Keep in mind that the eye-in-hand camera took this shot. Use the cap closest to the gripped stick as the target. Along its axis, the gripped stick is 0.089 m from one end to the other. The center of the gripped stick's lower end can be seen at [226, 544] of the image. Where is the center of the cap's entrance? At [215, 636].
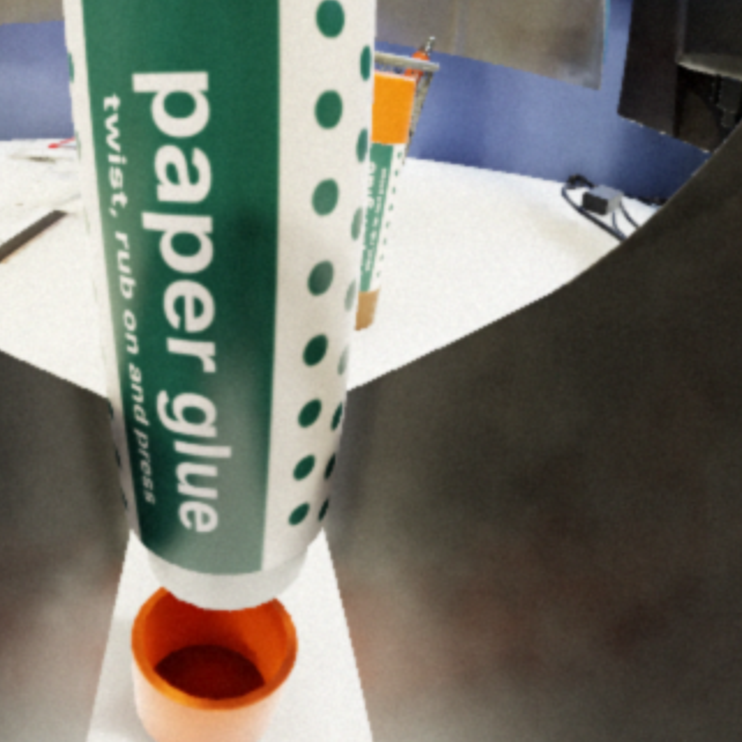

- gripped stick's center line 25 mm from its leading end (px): [226, 407]
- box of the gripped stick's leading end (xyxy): [146, 489, 306, 609]
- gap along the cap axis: 22.1 mm
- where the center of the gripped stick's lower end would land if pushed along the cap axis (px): [215, 625]

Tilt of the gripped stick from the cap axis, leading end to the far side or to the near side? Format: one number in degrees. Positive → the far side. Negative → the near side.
1

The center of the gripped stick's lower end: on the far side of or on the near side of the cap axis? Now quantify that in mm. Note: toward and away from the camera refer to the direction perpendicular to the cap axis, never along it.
2.2 mm to the far side

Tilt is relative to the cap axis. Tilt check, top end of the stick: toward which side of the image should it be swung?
Right

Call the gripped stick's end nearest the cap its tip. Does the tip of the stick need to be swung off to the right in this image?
No.
